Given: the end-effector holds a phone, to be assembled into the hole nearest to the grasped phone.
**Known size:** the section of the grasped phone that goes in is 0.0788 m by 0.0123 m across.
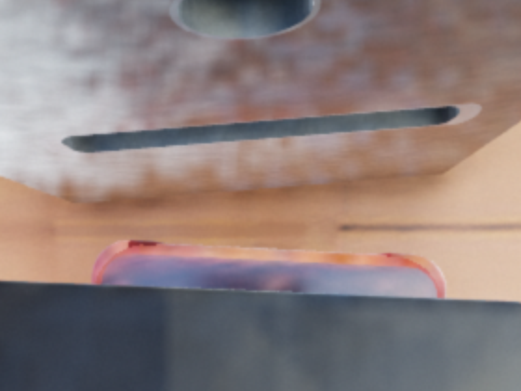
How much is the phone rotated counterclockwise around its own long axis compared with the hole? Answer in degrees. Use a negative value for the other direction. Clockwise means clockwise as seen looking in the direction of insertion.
-2
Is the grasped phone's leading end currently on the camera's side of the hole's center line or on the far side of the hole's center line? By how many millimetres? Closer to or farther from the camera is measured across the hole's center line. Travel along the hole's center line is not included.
5.0 mm to the far side
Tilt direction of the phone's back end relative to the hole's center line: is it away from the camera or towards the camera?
Towards
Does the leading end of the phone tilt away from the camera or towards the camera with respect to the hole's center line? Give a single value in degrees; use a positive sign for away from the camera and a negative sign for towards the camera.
2
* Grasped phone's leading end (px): [274, 247]
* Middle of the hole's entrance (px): [262, 130]
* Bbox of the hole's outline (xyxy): [64, 108, 458, 152]
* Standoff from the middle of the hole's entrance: 24.0 mm
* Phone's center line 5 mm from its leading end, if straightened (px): [276, 270]
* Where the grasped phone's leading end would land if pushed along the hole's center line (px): [264, 135]
